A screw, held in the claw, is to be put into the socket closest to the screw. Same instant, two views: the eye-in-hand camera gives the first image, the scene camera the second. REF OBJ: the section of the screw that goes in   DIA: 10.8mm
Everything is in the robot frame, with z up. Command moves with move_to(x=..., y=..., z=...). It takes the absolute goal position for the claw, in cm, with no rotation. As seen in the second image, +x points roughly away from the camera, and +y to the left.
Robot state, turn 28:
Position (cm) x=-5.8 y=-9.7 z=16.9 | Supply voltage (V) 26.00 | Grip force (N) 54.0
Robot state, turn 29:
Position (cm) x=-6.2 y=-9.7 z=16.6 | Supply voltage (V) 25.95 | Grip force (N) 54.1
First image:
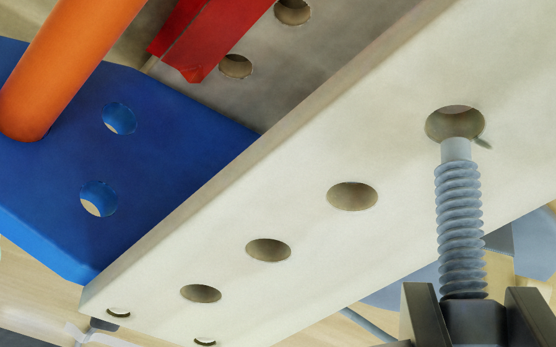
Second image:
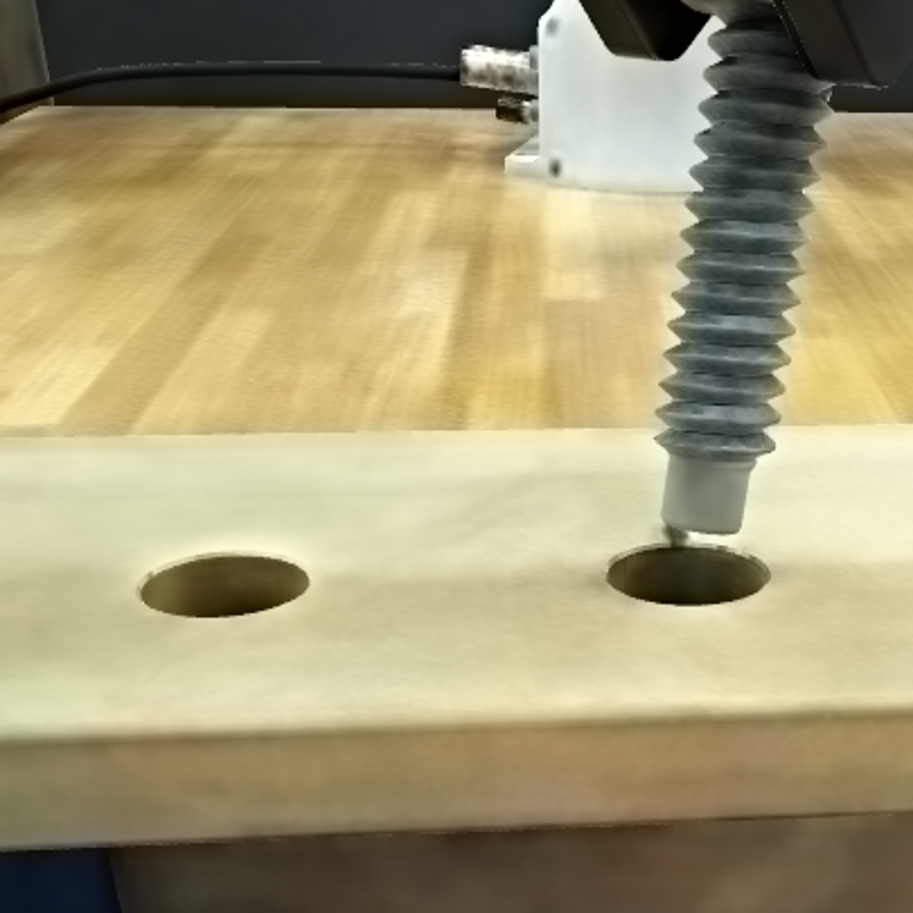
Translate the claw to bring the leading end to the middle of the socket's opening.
move_to(x=-6.3, y=-9.6, z=16.2)
